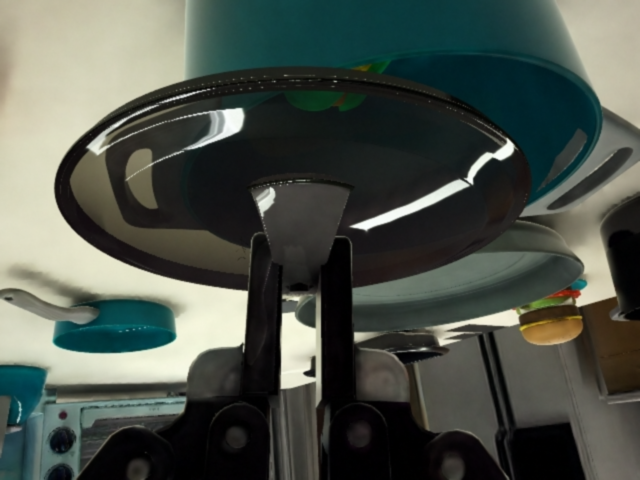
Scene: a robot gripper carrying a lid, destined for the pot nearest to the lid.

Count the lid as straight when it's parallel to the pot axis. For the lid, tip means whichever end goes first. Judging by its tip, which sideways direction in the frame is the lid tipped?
Right

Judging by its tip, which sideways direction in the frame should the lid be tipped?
Left

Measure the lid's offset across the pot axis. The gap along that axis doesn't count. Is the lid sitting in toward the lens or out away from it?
in

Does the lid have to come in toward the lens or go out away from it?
out

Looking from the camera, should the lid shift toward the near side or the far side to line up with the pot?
Far side

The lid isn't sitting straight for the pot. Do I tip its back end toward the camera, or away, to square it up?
Away

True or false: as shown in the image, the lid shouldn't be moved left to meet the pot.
True

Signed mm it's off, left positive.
24.4 mm
